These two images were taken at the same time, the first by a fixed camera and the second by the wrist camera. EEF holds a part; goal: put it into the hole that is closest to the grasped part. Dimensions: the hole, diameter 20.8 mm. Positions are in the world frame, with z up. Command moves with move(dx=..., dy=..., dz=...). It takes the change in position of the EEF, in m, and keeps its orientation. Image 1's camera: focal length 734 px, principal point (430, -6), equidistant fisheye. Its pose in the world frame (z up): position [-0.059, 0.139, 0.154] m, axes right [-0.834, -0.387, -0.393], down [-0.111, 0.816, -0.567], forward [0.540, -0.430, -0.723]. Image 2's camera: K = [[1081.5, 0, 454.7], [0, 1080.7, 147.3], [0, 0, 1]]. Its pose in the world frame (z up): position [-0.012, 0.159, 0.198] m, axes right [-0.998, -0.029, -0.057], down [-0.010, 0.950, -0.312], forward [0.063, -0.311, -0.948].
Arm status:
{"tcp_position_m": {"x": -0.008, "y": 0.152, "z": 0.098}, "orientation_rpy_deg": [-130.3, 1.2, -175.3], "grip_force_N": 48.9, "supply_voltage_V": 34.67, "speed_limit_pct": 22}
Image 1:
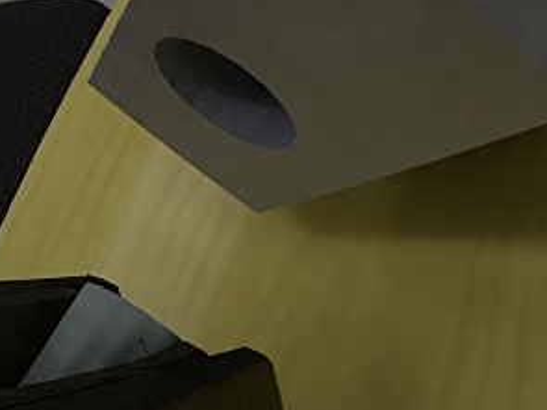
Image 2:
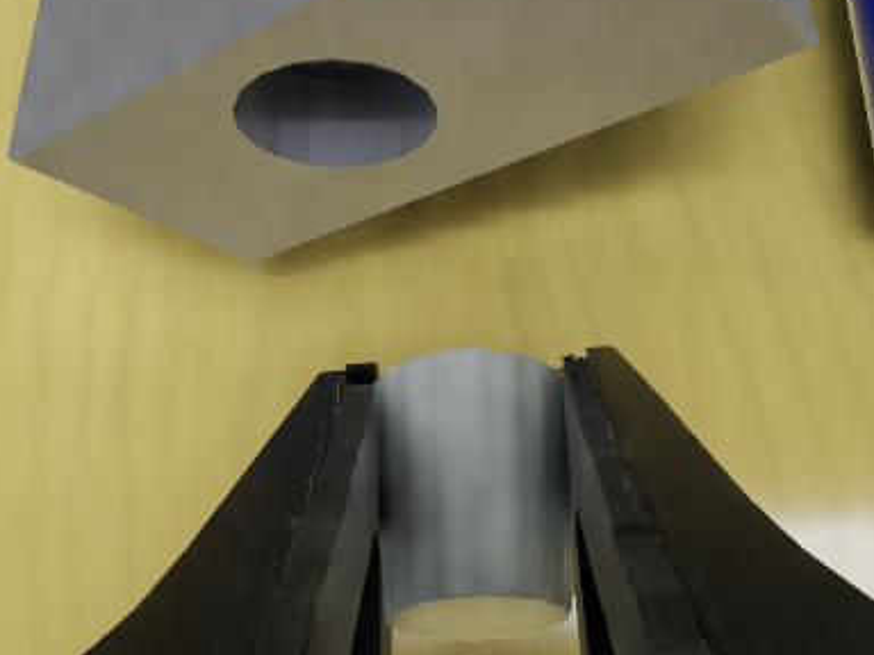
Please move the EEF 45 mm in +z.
move(dx=0.000, dy=0.000, dz=0.045)

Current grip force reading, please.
48.9 N

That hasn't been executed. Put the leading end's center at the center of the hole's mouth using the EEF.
move(dx=0.014, dy=-0.027, dz=-0.006)
